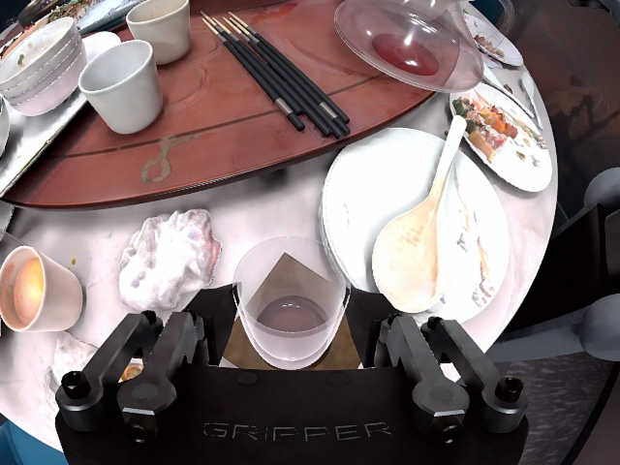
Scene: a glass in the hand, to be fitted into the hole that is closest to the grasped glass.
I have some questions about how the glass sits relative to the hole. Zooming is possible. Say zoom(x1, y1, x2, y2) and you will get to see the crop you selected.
zoom(200, 250, 360, 410)
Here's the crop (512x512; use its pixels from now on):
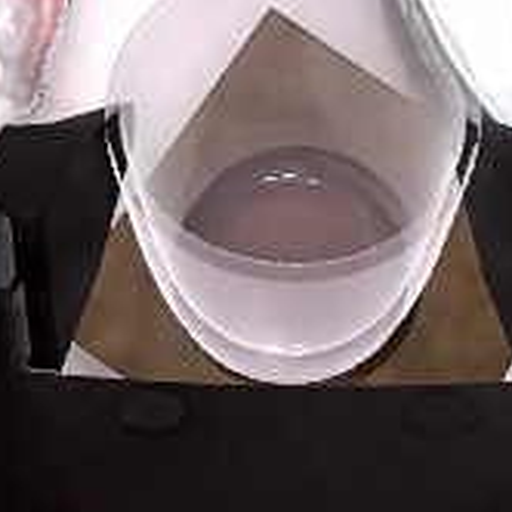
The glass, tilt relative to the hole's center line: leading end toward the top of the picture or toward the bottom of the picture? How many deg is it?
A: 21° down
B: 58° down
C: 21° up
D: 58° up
A
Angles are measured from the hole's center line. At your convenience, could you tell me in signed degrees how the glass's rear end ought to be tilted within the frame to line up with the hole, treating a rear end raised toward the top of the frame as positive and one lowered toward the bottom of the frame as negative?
-21°
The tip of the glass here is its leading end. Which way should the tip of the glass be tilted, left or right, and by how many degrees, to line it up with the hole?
Left, 3 degrees
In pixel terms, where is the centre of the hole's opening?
(299, 271)
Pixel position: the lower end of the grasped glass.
(289, 271)
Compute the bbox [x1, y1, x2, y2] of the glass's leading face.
[171, 167, 407, 385]
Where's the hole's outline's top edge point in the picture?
(300, 146)
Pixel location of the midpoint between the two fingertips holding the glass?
(292, 122)
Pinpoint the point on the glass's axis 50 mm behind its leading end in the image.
(291, 159)
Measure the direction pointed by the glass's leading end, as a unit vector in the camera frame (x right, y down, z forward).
[-0.07, 0.66, 0.75]
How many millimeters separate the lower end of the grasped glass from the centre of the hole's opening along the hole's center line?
Unclear when looking along the axis: roughly 6 to 28 mm. A side view would settle it.
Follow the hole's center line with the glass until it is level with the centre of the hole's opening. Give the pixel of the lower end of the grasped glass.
(286, 271)
